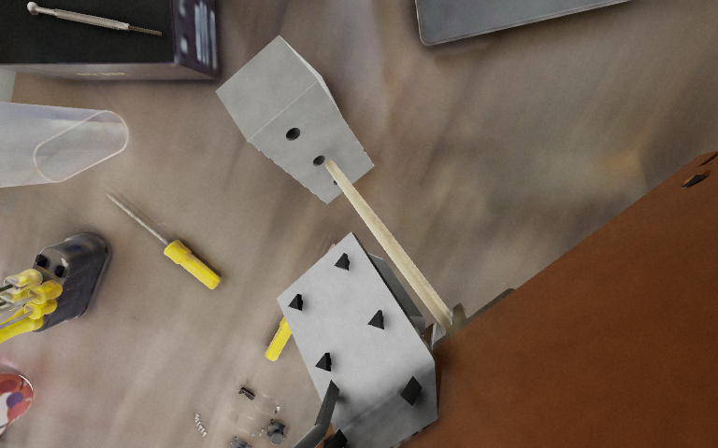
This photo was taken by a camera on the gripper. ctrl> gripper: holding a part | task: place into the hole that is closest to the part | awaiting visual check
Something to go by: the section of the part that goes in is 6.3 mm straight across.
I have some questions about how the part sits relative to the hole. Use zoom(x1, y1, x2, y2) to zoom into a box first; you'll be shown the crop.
zoom(260, 110, 360, 210)
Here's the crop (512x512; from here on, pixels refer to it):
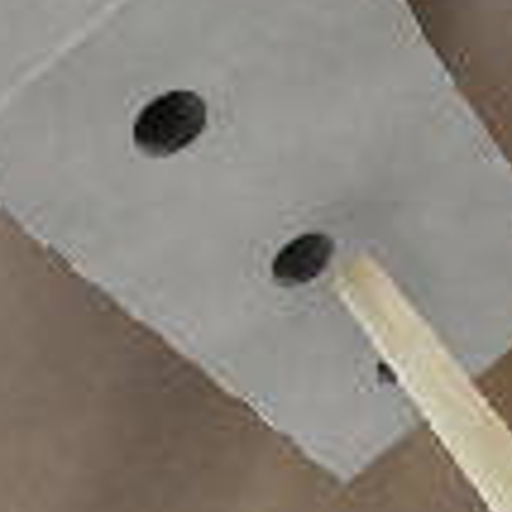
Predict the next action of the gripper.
Shift the part 3.8 mm left and 2.4 mm away from the camera. Then guide it straight in.
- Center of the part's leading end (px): [348, 266]
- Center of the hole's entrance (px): [302, 259]
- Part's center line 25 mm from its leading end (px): [462, 418]
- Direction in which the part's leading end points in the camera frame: [-0.54, -0.74, 0.40]
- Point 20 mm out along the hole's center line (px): [389, 375]
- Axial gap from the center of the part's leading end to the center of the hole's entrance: 6.4 mm
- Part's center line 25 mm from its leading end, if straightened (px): [463, 416]
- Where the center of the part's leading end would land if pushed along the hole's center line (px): [320, 230]
